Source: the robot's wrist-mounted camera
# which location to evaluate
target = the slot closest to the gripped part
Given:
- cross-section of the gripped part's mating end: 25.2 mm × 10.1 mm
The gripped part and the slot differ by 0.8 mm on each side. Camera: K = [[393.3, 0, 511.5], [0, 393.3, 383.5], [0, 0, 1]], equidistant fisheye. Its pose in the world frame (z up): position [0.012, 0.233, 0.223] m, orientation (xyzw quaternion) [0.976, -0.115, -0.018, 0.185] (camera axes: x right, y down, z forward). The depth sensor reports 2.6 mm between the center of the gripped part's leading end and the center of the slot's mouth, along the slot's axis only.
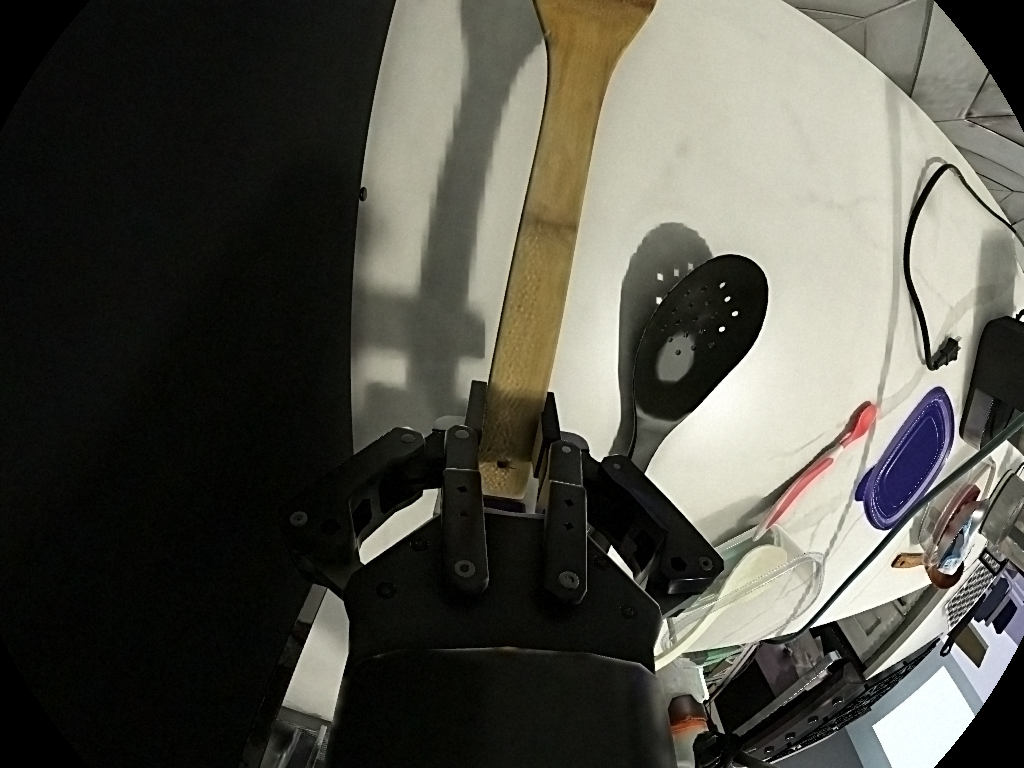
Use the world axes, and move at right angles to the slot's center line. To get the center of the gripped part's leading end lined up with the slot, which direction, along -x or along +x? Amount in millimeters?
0.6 mm -x

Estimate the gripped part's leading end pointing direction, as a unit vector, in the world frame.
[-0.40, -0.91, 0.05]

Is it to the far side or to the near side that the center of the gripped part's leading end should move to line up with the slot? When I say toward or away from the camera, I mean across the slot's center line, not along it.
near side

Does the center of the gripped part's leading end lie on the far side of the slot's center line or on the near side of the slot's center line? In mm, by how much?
8.7 mm to the far side

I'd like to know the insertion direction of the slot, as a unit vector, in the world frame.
[-0.40, -0.91, 0.00]

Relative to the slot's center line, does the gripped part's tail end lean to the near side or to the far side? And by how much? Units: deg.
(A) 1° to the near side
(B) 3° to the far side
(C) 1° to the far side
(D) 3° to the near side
B

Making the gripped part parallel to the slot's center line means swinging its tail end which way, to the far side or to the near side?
near side

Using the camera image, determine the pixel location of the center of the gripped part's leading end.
(496, 491)

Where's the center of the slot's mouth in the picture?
(494, 507)

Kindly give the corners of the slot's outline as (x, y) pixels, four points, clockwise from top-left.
(466, 495), (522, 503), (523, 519), (463, 511)

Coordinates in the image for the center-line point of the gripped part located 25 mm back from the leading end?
(506, 445)

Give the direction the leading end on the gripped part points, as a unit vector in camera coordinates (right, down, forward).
[-0.18, 0.93, 0.31]

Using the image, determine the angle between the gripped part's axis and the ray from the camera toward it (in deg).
56

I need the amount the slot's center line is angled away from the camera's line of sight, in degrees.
51

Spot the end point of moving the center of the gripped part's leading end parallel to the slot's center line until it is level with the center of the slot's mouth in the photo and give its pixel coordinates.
(495, 496)

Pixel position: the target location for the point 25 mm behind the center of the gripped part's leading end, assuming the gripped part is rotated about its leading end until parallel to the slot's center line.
(506, 447)
